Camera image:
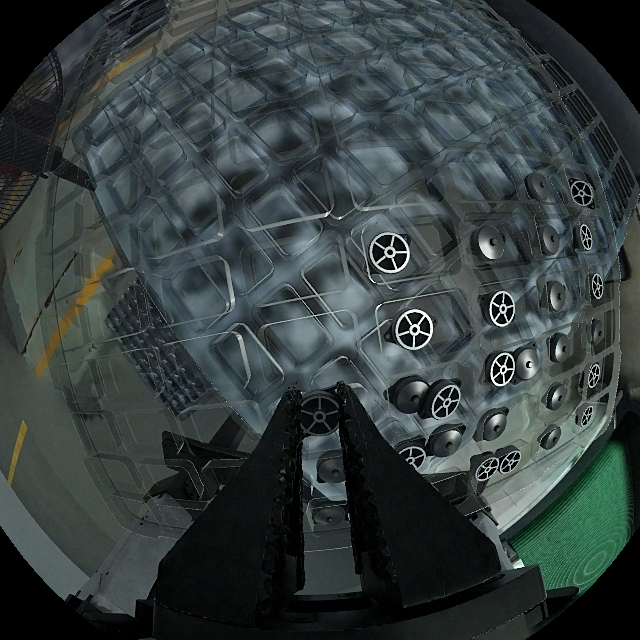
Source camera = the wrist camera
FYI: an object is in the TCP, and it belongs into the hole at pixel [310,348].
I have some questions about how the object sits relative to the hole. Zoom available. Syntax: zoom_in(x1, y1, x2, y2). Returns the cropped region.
zoom_in(210, 240, 470, 500)
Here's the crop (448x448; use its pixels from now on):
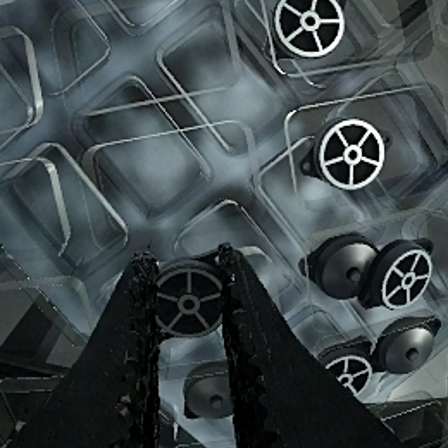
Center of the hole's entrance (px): [173, 187]
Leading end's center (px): [188, 293]
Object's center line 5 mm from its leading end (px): [188, 301]
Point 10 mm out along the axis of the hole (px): [171, 197]

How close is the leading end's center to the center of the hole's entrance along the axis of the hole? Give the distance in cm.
Hard to tell from nearly end-on: probably 0.00 to 0.70 cm. A look from the side would settle it.
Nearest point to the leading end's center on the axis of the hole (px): [172, 191]
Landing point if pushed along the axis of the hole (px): [188, 286]
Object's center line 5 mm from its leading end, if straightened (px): [188, 303]

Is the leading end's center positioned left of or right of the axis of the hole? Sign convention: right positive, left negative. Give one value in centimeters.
0.52

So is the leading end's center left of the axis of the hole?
No

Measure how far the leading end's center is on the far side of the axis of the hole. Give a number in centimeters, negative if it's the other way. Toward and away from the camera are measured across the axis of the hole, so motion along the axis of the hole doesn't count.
2.48

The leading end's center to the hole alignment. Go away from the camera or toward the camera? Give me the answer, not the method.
Toward

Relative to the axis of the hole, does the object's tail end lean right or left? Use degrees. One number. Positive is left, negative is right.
0.3
